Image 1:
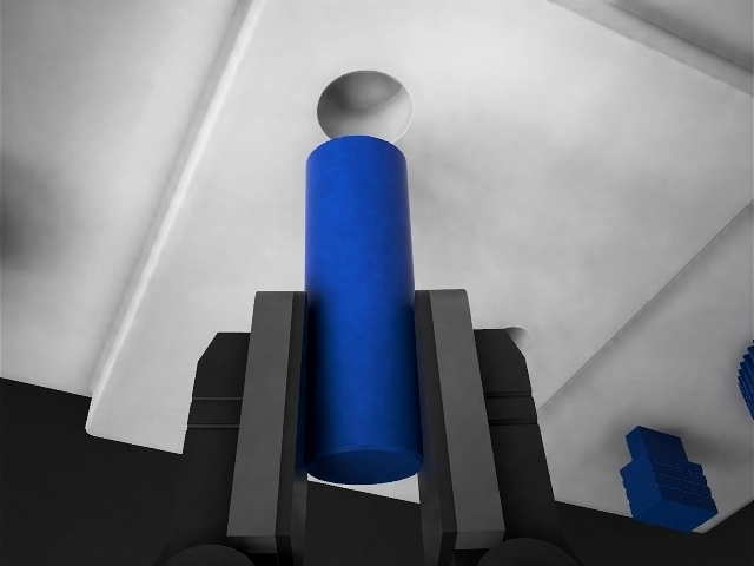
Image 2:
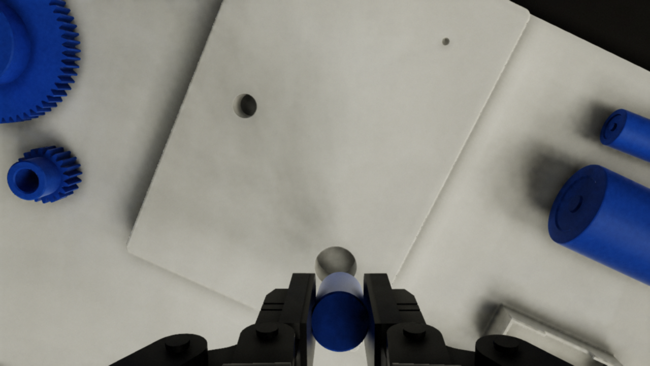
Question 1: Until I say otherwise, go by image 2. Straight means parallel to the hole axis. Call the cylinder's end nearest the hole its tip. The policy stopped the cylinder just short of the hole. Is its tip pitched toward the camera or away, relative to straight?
Its tip is pitched away from the camera.

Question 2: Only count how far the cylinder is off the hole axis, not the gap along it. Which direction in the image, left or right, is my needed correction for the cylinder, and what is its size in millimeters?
Left, 2.4 mm

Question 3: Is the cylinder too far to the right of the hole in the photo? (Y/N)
Y

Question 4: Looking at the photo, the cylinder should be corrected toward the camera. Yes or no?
Yes

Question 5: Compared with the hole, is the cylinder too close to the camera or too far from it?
Too far
